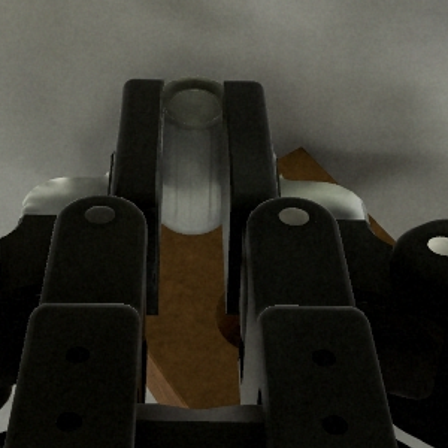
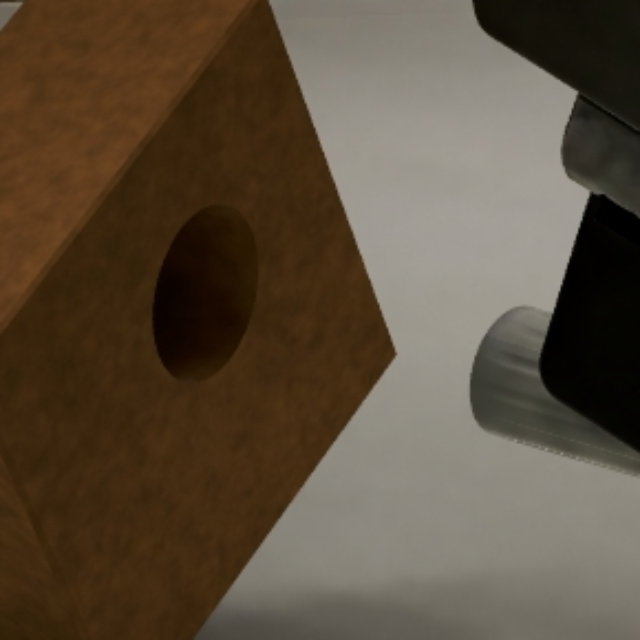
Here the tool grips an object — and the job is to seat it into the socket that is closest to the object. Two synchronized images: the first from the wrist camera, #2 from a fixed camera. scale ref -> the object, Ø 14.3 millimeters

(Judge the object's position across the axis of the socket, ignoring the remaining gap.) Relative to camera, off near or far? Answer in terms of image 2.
Far
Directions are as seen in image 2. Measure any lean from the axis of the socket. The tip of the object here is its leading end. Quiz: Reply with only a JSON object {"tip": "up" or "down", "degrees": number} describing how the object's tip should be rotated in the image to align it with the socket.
{"tip": "down", "degrees": 2.8}
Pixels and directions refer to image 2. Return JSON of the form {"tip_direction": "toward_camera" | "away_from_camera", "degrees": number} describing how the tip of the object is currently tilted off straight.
{"tip_direction": "away_from_camera", "degrees": 5.9}
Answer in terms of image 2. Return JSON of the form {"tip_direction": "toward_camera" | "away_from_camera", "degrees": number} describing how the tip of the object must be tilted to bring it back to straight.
{"tip_direction": "toward_camera", "degrees": 5.9}
